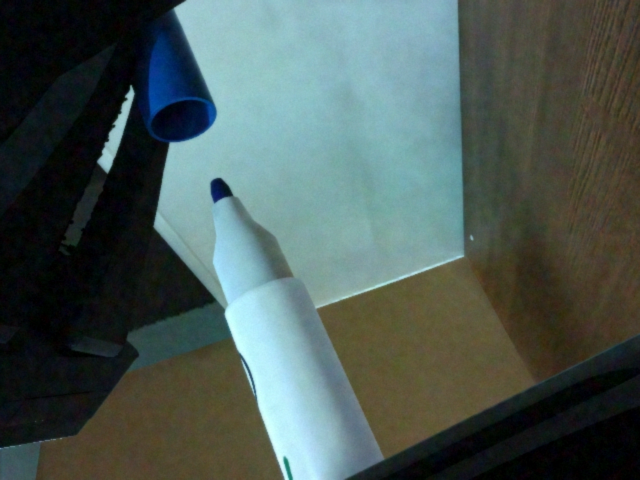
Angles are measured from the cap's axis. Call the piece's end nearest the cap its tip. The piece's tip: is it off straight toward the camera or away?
Away, by 4°.
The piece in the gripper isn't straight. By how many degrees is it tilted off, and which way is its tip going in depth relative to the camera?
4°, tip away from the camera
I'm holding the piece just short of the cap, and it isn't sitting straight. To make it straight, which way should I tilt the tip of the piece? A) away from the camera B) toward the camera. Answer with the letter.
B
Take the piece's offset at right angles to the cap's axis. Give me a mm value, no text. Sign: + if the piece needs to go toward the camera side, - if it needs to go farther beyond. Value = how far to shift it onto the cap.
-2
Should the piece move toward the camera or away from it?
away
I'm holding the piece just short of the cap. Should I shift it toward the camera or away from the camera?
I should shift it away from the camera.
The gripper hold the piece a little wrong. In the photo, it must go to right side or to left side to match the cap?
Left side
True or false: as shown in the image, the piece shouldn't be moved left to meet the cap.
False
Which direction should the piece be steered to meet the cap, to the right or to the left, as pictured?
It should be steered to the left.
